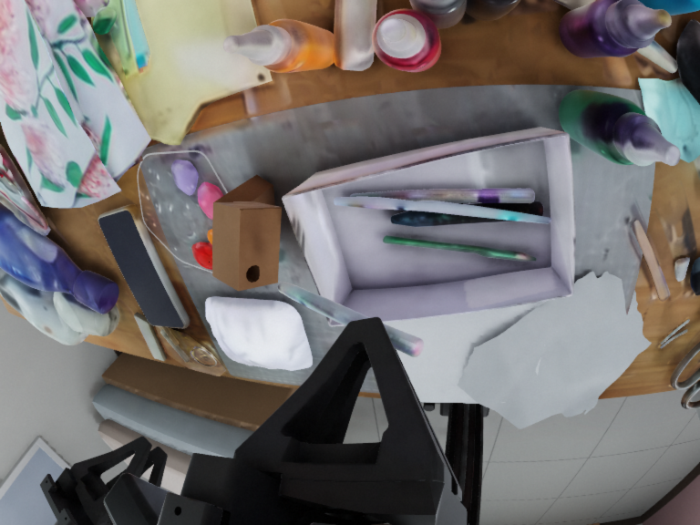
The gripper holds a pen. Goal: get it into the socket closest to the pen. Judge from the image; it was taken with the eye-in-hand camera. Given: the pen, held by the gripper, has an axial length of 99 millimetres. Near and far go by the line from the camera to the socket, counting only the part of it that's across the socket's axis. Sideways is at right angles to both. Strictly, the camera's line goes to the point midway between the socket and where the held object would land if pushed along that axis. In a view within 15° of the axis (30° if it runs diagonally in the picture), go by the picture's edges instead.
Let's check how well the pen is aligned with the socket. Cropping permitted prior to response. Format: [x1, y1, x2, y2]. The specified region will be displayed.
[230, 220, 350, 340]
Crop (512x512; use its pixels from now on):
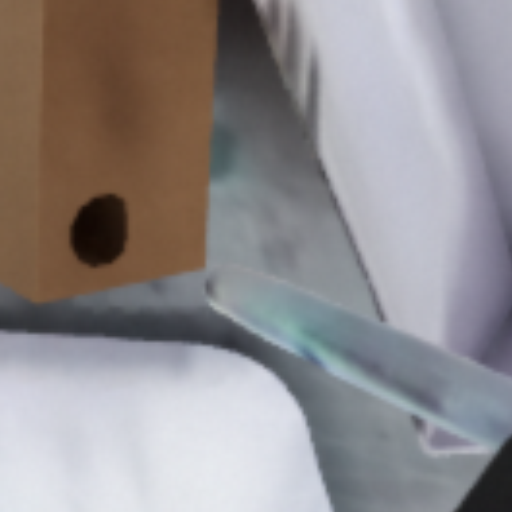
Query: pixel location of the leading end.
[218, 282]
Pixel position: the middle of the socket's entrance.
[102, 230]
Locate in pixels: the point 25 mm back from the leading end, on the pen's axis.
[326, 334]
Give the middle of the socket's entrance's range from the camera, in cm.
22.2 cm
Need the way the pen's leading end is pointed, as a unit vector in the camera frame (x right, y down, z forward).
[-0.69, -0.21, 0.69]
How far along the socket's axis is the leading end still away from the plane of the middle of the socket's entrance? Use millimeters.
24.7 mm
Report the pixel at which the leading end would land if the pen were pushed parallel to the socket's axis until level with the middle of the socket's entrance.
[118, 235]
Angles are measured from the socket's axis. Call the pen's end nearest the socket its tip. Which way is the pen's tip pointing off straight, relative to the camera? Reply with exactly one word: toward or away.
away
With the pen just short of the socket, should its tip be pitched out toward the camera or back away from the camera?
Out toward the camera
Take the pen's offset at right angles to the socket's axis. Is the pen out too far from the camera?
Yes
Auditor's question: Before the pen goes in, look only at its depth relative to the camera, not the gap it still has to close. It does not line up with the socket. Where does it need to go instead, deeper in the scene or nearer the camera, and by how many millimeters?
Nearer the camera, 3.1 mm
